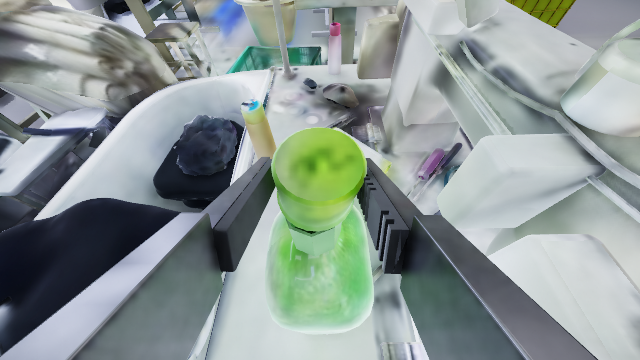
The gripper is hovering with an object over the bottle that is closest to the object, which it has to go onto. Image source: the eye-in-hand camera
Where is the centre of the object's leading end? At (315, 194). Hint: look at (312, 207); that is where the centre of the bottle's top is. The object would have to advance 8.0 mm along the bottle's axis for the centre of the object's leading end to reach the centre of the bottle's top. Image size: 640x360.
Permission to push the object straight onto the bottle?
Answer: Not yet. Tilt the object's rear end 9 degrees farther from the camera, pivoting on its leading end. Move the object 2.4 mm left and 2.8 mm closer to the camera. Then slide it straight on.
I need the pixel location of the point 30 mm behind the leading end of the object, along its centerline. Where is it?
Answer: (314, 161)
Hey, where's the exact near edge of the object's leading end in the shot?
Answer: (320, 232)
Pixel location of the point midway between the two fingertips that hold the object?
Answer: (315, 171)
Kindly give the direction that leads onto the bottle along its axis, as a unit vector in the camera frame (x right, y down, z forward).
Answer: [0.04, 0.59, 0.80]
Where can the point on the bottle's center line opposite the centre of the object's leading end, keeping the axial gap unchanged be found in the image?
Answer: (311, 199)
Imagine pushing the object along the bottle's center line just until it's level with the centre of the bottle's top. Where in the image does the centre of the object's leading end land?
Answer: (316, 202)
